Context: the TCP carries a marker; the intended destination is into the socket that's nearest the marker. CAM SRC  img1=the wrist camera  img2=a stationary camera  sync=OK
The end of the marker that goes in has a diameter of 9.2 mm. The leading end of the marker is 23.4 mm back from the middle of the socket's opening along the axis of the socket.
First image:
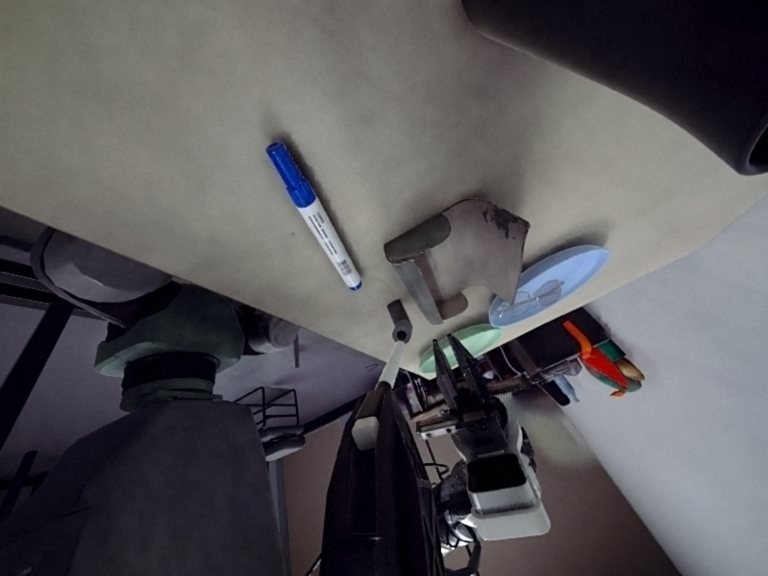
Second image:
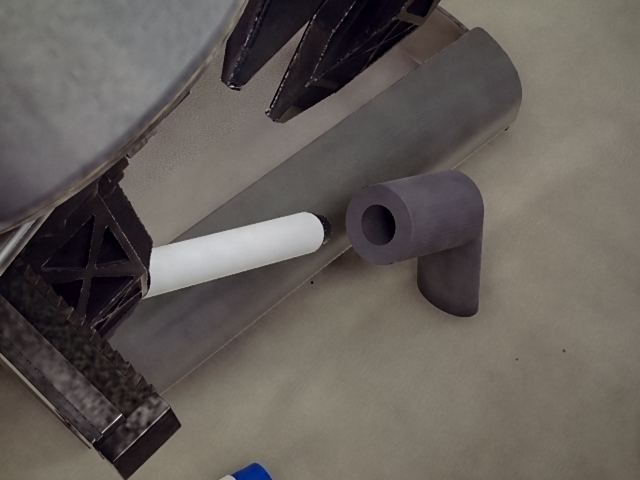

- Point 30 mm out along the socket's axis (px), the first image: [398, 344]
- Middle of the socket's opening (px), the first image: [401, 335]
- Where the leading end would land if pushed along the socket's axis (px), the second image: [377, 215]
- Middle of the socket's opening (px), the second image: [378, 225]

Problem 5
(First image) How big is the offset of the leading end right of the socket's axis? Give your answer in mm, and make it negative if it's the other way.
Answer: 2.2

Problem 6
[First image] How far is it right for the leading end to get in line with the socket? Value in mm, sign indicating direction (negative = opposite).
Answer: -2.2

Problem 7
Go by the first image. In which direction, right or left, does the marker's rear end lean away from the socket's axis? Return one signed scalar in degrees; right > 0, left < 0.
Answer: -1
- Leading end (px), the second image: [318, 229]
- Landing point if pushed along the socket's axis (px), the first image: [403, 336]
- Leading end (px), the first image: [401, 343]

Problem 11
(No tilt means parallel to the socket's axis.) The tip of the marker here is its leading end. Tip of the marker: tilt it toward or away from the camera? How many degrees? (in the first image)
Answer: Away, 5°

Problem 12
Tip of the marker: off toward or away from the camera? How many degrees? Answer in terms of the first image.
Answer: Toward, 5°
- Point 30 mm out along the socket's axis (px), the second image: [302, 243]

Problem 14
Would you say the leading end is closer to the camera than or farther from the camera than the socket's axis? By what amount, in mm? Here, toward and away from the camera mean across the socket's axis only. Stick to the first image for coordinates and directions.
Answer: Farther, 0.3 mm
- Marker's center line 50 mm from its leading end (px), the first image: [390, 370]
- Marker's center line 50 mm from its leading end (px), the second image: [193, 261]
